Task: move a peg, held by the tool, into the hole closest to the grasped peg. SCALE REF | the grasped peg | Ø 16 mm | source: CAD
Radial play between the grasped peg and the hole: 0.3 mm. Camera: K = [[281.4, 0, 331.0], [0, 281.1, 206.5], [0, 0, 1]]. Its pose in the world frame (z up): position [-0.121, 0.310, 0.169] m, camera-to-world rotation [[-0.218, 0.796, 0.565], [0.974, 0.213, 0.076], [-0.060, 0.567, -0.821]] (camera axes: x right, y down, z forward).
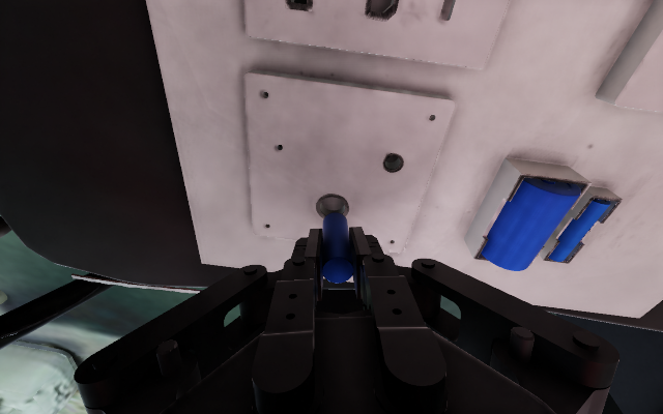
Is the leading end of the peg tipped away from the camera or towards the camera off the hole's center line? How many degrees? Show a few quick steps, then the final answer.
If it were straight, the peg would be seen about 38° from end-on
It's seen about 28° from end-on
Its tail end leans 38 - 28 = 10° towards the camera, so its leading end points away from the camera
So: 10° away

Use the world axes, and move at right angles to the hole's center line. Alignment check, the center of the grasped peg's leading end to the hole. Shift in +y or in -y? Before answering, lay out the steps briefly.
Move right ≈ -2.6 mm, along [-0.15, 0.99, 0.00]
Move away from the camera ≈ -4.4 mm, along [0.99, 0.15, 0.00]
y: -2.6 × 0.99 + -4.4 × 0.15 = -3.2 mm
So: -y

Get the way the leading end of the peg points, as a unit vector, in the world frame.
[0.18, -0.04, -0.98]

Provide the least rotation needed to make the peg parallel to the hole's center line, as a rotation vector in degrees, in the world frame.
[2, 10, 0]

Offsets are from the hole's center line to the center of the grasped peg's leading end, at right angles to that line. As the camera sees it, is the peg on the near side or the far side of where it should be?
the far side

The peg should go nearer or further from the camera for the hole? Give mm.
Nearer, 4.4 mm.

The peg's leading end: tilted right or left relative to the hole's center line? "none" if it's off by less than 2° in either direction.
left

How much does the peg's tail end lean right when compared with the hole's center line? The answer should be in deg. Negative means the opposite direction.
4

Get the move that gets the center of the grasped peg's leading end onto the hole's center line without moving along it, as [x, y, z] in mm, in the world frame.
[-3.9, -3.2, 0.0]

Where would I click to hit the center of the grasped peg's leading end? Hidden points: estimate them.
[335, 222]

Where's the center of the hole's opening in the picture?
[332, 207]

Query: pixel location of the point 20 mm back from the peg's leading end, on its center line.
[336, 239]

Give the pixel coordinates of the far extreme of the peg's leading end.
[334, 233]

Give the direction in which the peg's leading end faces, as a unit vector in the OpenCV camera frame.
[-0.02, -0.42, 0.91]

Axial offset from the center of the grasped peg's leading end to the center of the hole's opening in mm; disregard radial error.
10.7 mm

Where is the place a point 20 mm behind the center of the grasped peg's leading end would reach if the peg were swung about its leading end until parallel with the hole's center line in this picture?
[333, 243]

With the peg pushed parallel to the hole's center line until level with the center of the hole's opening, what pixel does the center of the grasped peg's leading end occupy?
[335, 213]

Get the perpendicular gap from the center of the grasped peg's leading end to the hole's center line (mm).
5.1
